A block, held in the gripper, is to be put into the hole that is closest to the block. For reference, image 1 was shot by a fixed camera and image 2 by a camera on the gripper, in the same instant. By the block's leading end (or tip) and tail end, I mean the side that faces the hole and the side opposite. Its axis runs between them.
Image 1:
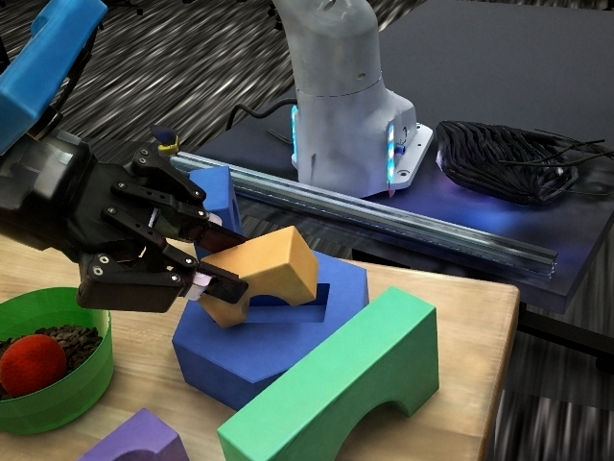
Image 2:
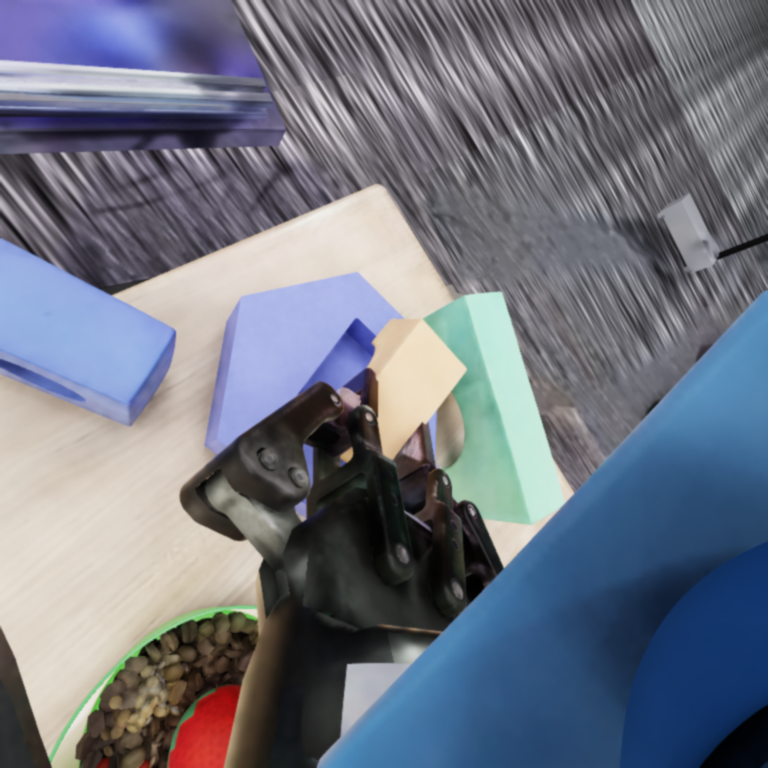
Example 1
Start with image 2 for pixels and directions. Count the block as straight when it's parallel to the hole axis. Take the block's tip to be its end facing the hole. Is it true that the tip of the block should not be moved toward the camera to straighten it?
No
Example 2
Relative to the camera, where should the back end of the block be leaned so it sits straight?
Away from the camera
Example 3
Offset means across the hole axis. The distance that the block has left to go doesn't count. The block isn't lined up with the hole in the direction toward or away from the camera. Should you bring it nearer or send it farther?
Nearer
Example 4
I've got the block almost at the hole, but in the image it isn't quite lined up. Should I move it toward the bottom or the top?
top
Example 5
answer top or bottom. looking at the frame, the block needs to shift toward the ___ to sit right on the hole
top
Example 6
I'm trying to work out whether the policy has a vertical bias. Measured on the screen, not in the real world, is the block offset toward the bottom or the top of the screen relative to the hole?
Bottom
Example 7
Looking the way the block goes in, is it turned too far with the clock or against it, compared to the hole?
Against it
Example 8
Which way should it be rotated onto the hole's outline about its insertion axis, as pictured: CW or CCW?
CW
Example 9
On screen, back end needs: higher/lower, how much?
Higher, 16°
